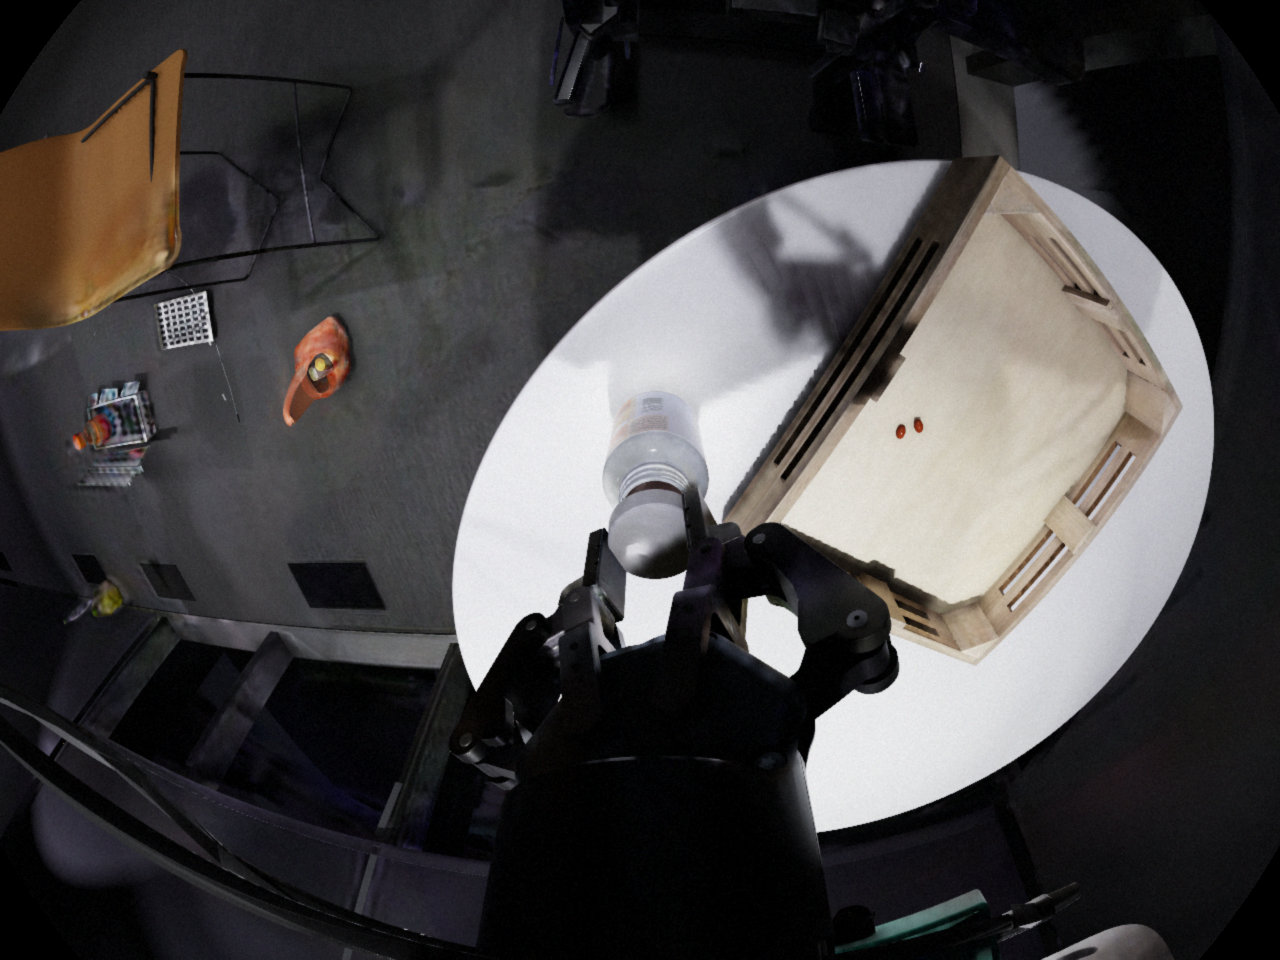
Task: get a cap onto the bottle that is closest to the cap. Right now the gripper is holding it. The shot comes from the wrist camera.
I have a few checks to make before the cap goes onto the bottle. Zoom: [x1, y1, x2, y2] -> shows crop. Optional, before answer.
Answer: [540, 390, 750, 600]
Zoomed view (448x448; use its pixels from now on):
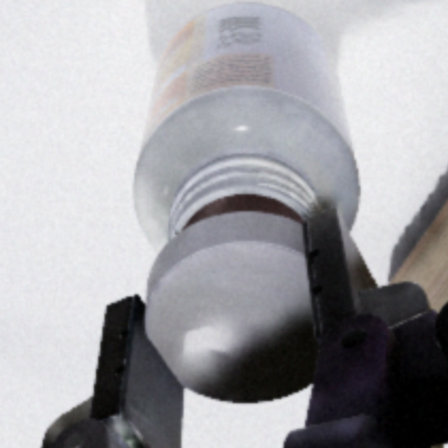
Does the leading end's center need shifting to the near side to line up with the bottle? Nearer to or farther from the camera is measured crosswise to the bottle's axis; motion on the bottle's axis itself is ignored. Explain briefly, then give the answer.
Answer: Leading end at (246, 295), bottle at (246, 254)
Gap along the axis ≈ 26.9 mm
Pushed straight on, it lands at (246, 225)
Its miss has a component of 28.6 px to the near side
Scale that way ≈ 3.81 px/mm
Offset = 28.6 / 3.81 = 7.5 mm
Answer: No
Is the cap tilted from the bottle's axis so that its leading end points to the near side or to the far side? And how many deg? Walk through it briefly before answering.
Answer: If it were straight, the cap would be seen about 35° from end-on
It's seen about 36° from end-on
Its rear end leans 36 - 35 = 1° to the far side, so its leading end points to the near side
Answer: Near side, 1 degree
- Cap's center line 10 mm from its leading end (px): (247, 325)
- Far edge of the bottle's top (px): (245, 316)
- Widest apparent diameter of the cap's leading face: 199 px
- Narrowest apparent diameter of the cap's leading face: 160 px
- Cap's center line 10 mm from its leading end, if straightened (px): (246, 325)
